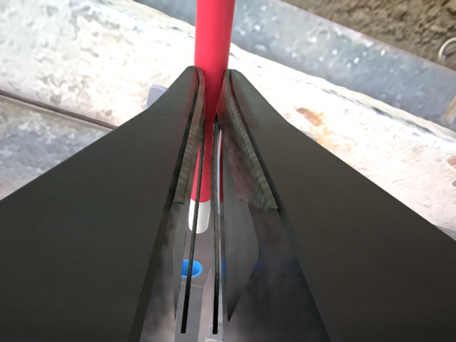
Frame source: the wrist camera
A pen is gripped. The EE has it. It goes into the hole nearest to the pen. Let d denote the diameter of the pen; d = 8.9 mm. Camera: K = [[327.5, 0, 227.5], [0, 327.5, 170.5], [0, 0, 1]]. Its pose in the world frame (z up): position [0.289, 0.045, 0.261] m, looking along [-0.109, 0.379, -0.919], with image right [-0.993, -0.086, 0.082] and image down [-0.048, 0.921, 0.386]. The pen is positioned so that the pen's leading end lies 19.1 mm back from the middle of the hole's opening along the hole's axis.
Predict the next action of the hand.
Tilt the pen's rear end 21° away from the viewer, pivoting on its leading end. Move the pen 0.3 cm to the left and 0.3 cm toward the viewer. Then slide it straight in.
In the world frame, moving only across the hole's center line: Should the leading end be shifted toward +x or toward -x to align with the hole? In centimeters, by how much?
+x, 0.3 cm
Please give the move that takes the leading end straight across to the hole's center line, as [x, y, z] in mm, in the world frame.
[2.6, -0.1, 2.5]
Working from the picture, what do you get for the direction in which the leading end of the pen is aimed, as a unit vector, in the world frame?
[0.00, 0.93, -0.36]
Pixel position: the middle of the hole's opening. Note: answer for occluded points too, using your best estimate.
(188, 268)
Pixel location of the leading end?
(198, 226)
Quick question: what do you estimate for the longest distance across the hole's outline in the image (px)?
23 px
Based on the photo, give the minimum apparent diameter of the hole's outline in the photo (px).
15 px
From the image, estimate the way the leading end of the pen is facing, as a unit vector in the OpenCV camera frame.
[-0.11, 0.72, 0.68]
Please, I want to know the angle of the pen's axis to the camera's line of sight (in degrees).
37°
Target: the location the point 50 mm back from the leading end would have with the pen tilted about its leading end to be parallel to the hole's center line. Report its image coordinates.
(209, 105)
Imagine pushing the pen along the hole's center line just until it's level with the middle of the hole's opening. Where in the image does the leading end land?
(194, 264)
